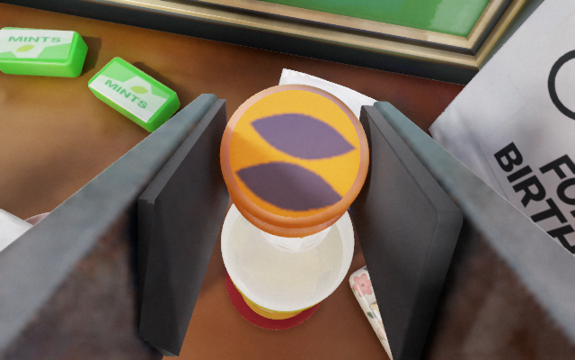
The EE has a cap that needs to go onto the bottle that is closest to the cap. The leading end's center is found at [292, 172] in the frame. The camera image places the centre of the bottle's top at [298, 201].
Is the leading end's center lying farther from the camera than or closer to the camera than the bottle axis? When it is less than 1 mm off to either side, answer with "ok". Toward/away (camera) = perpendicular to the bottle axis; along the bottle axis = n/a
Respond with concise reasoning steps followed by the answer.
Leading end at [292, 172], bottle at [298, 201]
Gap along the axis ≈ 30.1 mm
Pushed straight on, it lands at [285, 205]
Its miss has a component of 7.0 px closer to the camera
Scale that way ≈ 2.78 px/mm
Offset = 7.0 / 2.78 = 2.5 mm
Answer: Closer
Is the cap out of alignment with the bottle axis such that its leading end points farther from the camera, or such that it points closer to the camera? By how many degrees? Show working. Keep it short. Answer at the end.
If it were straight, the cap would be seen about 23° from end-on
It's seen about 12° from end-on
Its top leans 23 - 12 = 11° closer to the camera, so its leading end points farther from the camera
Answer: 11° farther
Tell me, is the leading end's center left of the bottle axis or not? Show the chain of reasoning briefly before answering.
Leading end at [292, 172], bottle at [298, 201]
Gap along the axis ≈ 30.1 mm
Pushed straight on, it lands at [285, 205]
Its miss has a component of 11.4 px left
Scale that way ≈ 2.91 px/mm
Offset = 11.4 / 2.91 = 3.9 mm
Answer: Yes
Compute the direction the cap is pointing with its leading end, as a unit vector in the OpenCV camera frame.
[-0.02, 0.19, 0.98]
